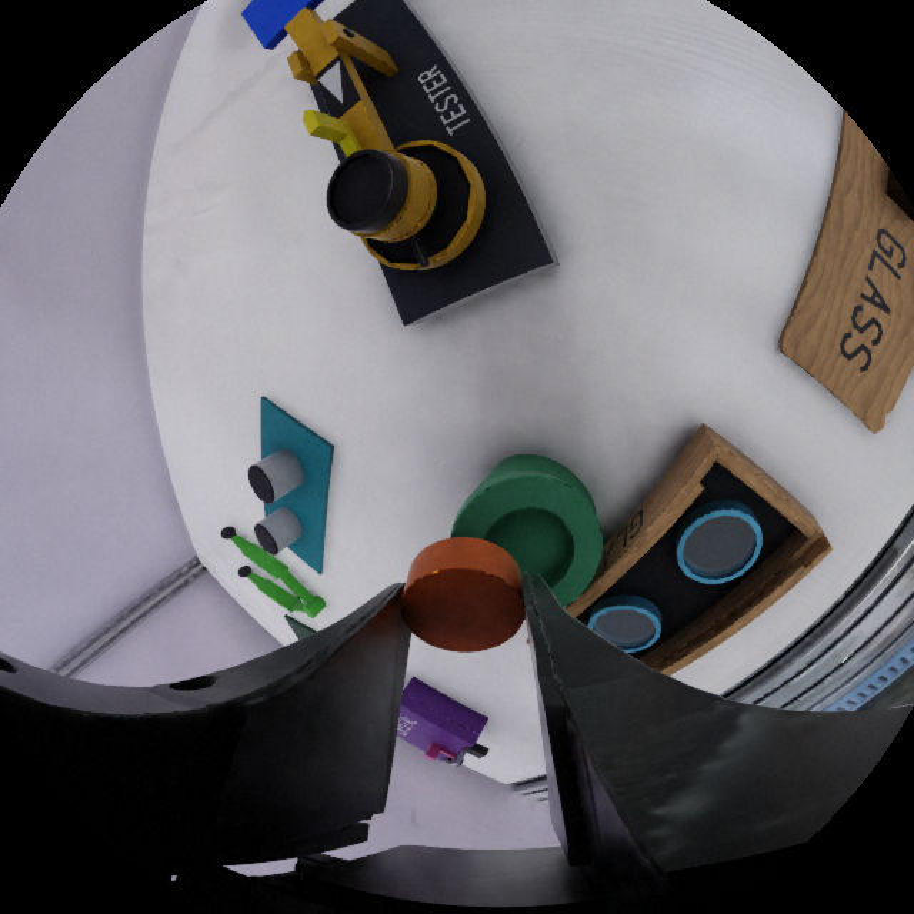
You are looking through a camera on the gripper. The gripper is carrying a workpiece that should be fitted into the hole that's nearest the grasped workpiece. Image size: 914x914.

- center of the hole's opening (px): [528, 553]
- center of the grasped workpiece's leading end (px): [464, 582]
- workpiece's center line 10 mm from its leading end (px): [463, 604]
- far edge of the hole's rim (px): [534, 594]
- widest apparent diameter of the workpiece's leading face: 112 px
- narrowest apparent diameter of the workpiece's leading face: 82 px
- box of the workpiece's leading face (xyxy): [409, 536, 521, 619]
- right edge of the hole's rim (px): [574, 543]
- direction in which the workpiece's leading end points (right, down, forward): [0.07, -0.37, 0.93]
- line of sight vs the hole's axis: 23°
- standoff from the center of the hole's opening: 27 mm
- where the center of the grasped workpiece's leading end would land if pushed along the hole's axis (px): [466, 551]
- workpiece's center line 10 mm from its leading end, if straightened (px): [463, 596]
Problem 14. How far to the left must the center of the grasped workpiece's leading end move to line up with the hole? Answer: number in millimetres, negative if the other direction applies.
-24
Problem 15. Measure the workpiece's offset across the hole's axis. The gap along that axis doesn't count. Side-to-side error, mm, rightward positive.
-24 mm
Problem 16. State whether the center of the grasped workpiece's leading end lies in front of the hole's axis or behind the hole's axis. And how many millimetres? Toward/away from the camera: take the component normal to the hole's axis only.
in front, 6 mm
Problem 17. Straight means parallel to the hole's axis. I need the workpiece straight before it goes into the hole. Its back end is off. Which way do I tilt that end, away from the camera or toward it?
Toward the camera.
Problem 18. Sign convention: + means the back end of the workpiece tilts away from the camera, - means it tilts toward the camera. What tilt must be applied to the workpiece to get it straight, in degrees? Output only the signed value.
-15
